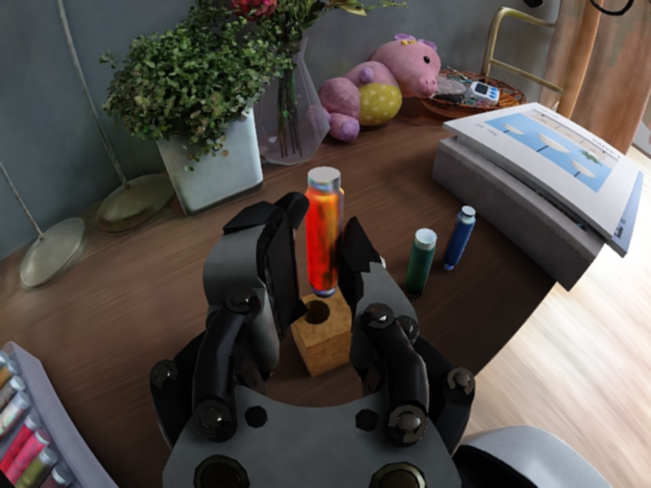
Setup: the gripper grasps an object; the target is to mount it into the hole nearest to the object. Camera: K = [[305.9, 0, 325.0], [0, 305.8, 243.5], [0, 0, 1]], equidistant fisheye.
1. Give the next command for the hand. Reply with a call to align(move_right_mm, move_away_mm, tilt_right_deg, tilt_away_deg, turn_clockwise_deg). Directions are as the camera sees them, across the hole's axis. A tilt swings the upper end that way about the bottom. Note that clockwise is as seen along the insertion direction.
align(-5.5, 0.1, -2, -7, 0)
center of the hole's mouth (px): x=315, y=312
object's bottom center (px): x=324, y=289
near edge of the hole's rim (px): x=316, y=324
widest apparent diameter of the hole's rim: 29 px
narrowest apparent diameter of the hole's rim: 24 px
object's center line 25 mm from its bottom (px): x=324, y=251
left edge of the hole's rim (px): x=301, y=312
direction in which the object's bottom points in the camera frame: [0.00, 0.77, 0.64]
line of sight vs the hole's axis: 31°
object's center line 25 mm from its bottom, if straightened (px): x=322, y=256
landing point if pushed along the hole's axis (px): x=325, y=311
